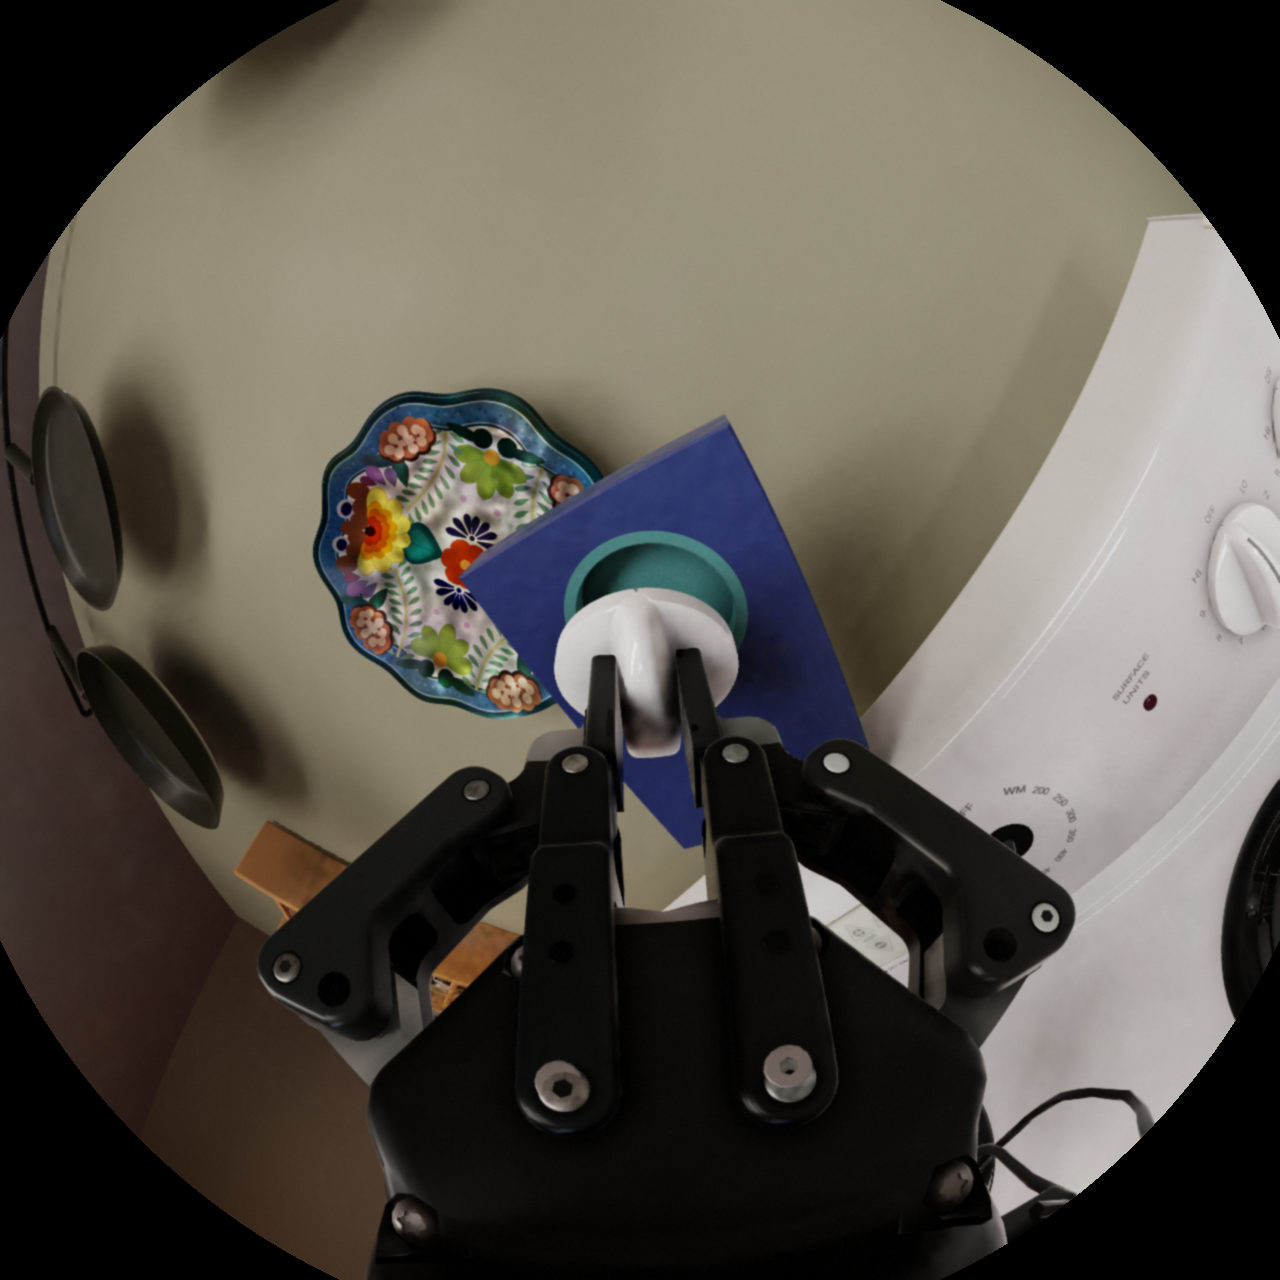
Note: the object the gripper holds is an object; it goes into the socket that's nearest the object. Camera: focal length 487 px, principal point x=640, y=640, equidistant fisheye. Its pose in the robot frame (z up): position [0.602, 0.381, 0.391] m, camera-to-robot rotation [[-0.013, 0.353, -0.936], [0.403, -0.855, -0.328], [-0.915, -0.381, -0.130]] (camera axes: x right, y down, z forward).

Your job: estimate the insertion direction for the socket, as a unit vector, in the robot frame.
[-0.97, 0.23, 0.00]

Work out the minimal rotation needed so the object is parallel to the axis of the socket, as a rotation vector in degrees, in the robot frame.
[-2, -10, 5]

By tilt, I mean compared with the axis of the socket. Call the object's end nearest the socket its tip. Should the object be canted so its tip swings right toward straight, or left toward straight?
Right

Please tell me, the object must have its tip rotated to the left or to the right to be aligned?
To the right.

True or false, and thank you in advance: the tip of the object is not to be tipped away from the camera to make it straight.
False

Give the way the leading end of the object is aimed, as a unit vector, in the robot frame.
[-0.93, 0.31, 0.18]

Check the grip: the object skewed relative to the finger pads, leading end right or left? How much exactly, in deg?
0.8° right
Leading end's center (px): x=646, y=661
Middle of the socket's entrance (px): x=654, y=618
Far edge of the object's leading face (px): x=635, y=718
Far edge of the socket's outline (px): x=644, y=681
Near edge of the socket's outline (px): x=666, y=544
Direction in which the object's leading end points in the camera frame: [-0.03, -0.66, 0.75]
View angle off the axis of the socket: 30.4°
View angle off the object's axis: 43.9°
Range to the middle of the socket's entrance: 15.6 cm

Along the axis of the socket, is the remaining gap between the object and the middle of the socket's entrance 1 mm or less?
No
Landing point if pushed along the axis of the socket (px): x=652, y=619
